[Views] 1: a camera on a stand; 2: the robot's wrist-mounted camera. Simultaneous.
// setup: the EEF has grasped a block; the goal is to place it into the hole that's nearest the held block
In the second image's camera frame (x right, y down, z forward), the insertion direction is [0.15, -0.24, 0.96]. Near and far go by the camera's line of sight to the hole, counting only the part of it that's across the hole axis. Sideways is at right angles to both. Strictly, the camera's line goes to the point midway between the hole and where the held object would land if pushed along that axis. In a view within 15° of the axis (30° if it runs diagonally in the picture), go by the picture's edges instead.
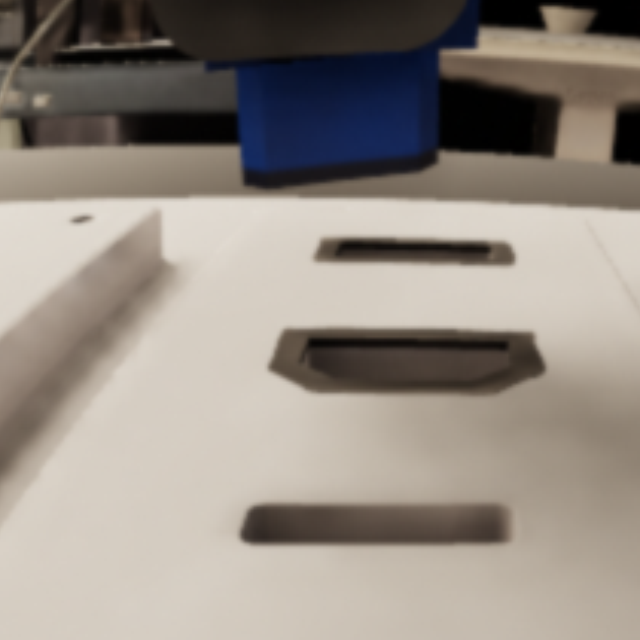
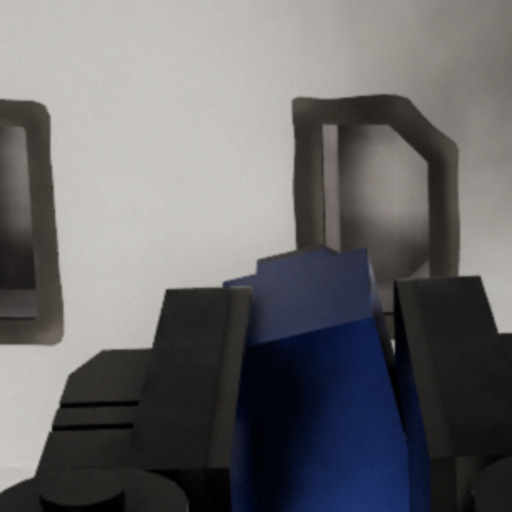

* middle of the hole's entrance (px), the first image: [404, 357]
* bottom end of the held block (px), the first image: [339, 166]
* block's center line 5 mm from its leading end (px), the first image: [337, 107]
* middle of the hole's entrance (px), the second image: [375, 222]
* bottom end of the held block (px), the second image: [324, 334]
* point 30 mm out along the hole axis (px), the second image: [333, 313]
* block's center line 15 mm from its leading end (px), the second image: [326, 402]
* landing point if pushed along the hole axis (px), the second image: [346, 285]
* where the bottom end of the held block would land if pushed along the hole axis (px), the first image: [336, 345]
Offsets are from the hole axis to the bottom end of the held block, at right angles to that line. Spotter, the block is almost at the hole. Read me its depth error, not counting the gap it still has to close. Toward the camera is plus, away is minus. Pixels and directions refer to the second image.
-7 mm
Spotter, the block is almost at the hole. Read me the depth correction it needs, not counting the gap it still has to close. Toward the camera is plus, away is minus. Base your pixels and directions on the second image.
+7 mm
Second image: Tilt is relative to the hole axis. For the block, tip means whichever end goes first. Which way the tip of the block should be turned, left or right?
It should be turned to the right.
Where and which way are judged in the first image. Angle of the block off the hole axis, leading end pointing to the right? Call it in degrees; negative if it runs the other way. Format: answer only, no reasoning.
5
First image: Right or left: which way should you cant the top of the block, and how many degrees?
Right, 5 degrees
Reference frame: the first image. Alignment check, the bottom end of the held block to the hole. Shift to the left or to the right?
right
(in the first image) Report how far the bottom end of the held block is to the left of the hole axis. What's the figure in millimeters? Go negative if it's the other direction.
6
